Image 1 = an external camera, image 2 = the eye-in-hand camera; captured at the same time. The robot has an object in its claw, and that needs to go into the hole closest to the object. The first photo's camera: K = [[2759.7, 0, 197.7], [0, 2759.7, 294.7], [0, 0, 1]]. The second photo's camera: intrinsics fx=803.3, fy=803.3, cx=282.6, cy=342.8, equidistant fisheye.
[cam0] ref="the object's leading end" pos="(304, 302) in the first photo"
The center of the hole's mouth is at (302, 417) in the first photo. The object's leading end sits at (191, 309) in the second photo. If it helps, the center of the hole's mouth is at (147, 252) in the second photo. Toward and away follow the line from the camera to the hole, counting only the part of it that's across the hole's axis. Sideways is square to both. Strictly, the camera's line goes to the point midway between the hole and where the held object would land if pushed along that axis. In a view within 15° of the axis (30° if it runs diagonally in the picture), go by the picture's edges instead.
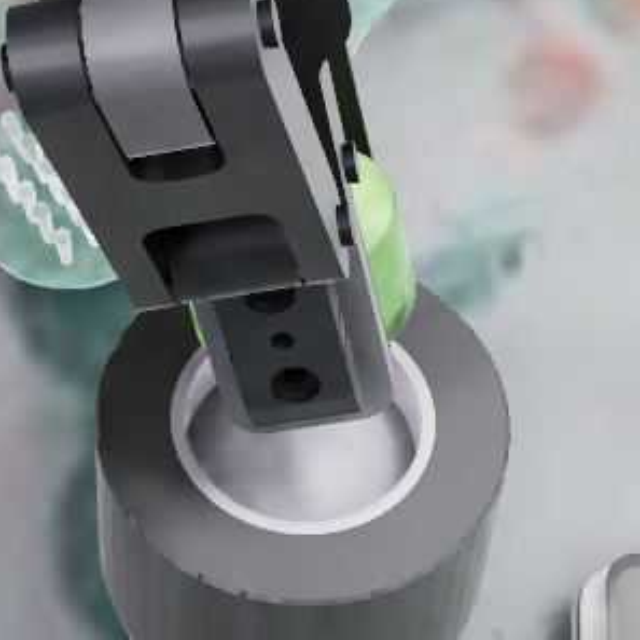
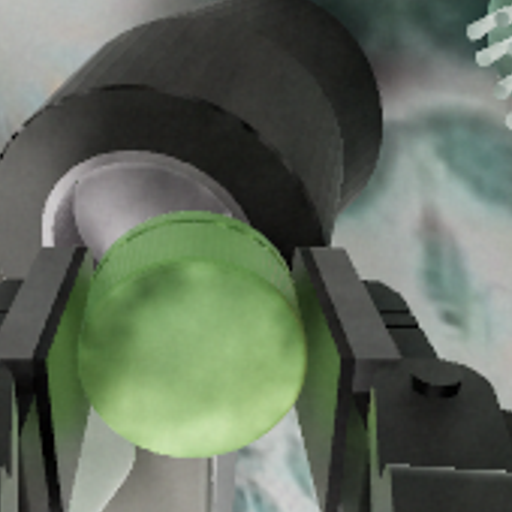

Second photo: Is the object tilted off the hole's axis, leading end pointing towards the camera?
No
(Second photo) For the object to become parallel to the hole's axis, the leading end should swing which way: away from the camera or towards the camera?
Towards
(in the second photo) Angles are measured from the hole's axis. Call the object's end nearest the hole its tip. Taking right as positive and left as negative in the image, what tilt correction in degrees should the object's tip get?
9°
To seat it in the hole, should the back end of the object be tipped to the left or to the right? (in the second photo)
left
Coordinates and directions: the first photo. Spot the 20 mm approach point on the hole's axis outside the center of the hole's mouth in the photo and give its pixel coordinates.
(309, 338)
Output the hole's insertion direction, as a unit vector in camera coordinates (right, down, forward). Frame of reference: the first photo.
[-0.01, 0.56, 0.83]
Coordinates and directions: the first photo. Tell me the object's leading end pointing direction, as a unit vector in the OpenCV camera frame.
[0.19, 0.73, 0.66]
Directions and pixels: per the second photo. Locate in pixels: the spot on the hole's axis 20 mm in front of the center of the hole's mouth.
(107, 330)
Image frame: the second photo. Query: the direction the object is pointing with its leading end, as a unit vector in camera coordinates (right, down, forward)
[-0.11, -0.48, 0.87]
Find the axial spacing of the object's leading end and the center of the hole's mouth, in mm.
12.8 mm
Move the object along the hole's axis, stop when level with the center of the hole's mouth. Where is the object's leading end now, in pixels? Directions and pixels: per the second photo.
(210, 260)
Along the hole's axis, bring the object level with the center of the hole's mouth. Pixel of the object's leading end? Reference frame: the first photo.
(300, 353)
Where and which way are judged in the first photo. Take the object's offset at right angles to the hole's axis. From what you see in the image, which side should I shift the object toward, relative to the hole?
The right
